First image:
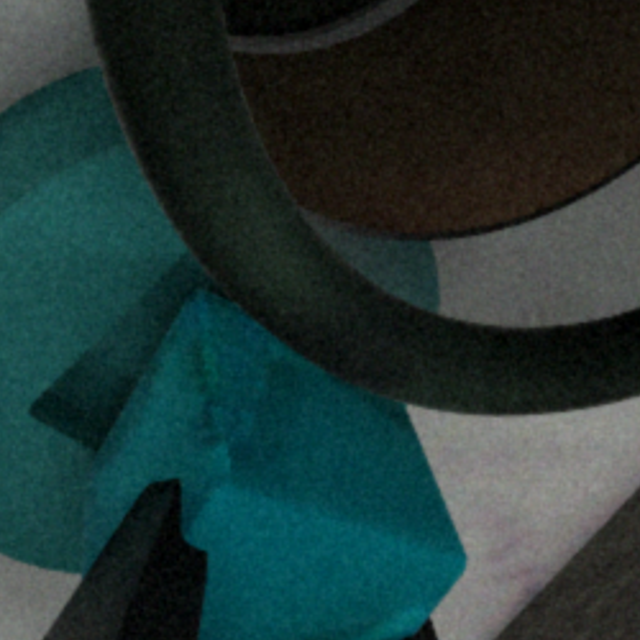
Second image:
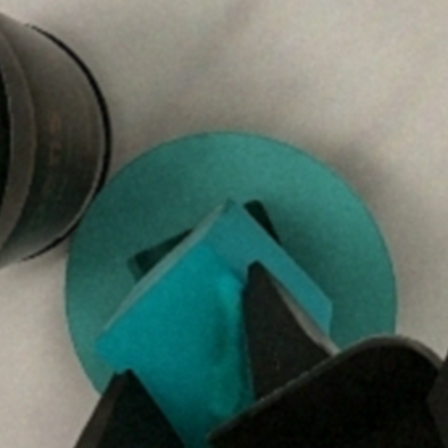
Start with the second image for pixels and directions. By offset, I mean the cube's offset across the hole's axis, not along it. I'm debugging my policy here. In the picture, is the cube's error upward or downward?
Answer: Upward

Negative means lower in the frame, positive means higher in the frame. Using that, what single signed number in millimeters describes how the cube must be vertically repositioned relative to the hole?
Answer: -3 mm

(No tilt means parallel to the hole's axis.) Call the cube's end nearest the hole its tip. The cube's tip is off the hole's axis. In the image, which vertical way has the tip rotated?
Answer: Up

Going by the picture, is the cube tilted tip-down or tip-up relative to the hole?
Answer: tip-up

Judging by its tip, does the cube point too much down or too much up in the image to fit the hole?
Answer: up

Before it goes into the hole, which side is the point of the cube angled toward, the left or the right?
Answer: It's angled toward the right.

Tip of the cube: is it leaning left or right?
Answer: Right.

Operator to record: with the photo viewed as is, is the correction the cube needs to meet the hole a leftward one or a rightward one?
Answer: Leftward

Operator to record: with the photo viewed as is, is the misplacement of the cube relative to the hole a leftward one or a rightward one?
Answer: Rightward

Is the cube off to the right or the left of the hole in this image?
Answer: The right

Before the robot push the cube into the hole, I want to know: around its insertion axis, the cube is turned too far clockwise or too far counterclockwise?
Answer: Too far counterclockwise

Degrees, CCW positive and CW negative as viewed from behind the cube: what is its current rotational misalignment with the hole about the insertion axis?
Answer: 18°

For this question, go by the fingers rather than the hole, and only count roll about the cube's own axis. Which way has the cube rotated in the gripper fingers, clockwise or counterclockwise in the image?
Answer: Counterclockwise

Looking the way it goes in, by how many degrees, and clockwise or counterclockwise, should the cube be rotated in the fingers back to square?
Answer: It should be rotated 6° clockwise back to square.
